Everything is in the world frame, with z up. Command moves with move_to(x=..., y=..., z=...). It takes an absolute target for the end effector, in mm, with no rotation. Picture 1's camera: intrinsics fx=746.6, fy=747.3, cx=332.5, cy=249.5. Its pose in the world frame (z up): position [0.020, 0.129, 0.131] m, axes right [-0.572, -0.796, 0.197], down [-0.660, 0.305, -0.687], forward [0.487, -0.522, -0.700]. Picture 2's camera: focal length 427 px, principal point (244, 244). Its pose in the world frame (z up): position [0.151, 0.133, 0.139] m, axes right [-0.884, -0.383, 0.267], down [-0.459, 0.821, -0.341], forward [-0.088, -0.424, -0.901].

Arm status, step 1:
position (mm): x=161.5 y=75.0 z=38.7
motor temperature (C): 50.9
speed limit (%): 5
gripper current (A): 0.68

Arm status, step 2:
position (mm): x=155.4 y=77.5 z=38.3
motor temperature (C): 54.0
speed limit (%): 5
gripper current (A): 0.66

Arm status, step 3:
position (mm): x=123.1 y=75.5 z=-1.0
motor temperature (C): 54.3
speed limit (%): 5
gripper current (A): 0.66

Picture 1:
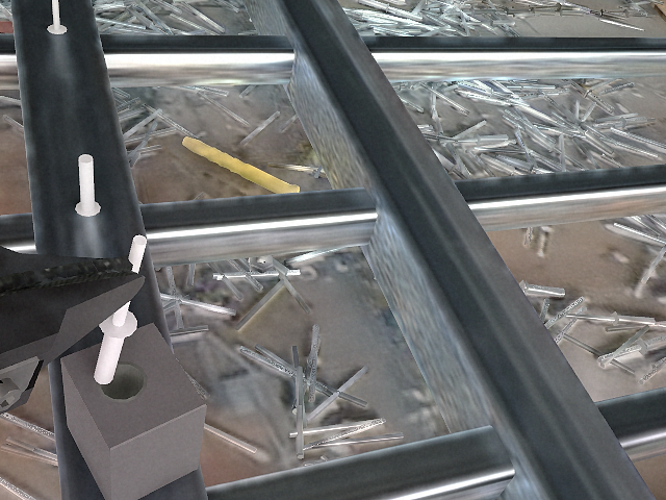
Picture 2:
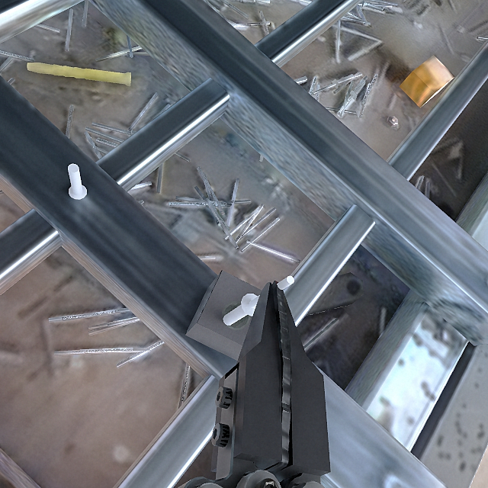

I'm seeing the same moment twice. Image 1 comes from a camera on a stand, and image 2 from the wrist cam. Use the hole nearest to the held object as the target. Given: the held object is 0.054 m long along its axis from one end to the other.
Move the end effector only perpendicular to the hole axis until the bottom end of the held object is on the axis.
move_to(x=120.5, y=71.7, z=-1.0)
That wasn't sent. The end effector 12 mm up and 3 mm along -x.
move_to(x=120.1, y=75.5, z=11.0)
